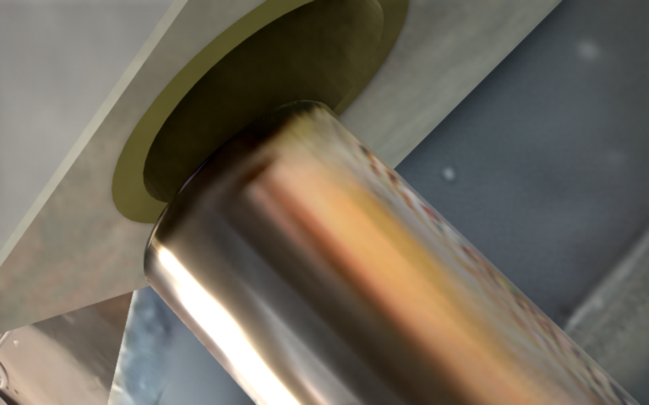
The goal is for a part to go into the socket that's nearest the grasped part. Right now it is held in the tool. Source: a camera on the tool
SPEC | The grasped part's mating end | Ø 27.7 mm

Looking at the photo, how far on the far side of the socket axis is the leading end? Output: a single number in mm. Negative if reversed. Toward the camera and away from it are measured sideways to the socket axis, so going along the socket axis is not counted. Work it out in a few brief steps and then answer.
Leading end at (237, 192), socket at (269, 106)
Gap along the axis ≈ 2.6 mm
Pushed straight in, it lands at (223, 174)
Its miss has a component of 24.5 px away from the camera
Scale that way ≈ 3.4 px/mm
Offset = 24.5 / 3.4 = 7.2 mm
Answer: +7.2

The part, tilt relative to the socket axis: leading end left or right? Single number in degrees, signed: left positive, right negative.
+7

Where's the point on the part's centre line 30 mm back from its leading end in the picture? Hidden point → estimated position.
(436, 391)

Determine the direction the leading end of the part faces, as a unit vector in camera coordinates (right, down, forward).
[-0.70, -0.67, 0.24]
